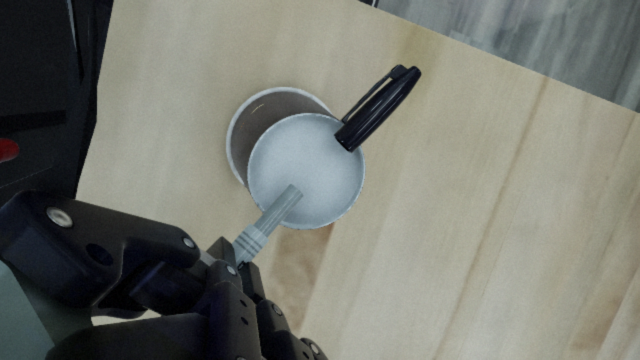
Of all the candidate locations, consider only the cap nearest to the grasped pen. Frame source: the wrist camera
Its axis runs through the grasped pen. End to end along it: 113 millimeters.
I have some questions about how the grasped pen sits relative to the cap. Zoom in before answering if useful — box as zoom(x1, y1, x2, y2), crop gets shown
zoom(230, 100, 390, 260)
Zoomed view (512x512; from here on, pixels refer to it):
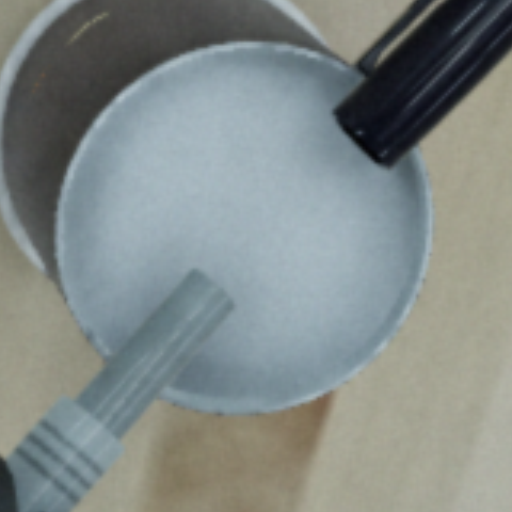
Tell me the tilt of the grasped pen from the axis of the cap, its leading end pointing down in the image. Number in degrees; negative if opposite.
-4
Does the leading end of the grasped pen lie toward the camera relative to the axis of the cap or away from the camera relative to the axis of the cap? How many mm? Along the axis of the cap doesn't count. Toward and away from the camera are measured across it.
Hard to tell from this view: probably between 10.0 mm toward and 13.0 mm away. I'd look again from closer, or from another side.
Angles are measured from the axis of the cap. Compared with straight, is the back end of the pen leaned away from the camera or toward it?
Toward the camera
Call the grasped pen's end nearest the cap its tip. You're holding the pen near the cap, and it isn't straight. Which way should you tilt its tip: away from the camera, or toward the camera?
toward
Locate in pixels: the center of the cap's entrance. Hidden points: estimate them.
[359, 142]
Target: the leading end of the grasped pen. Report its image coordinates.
[212, 288]
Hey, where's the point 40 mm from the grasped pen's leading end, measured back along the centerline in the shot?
[30, 494]
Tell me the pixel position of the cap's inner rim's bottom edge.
[383, 167]
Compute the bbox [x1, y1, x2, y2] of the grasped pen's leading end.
[190, 268, 235, 308]
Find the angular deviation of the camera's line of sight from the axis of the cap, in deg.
85°
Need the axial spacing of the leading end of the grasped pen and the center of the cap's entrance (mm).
31.4 mm
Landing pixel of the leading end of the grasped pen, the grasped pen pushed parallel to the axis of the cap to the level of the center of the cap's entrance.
[360, 142]
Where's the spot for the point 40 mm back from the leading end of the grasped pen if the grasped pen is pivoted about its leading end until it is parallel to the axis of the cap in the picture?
[26, 472]
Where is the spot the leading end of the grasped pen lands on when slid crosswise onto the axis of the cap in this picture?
[212, 287]
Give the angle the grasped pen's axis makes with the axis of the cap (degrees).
18°
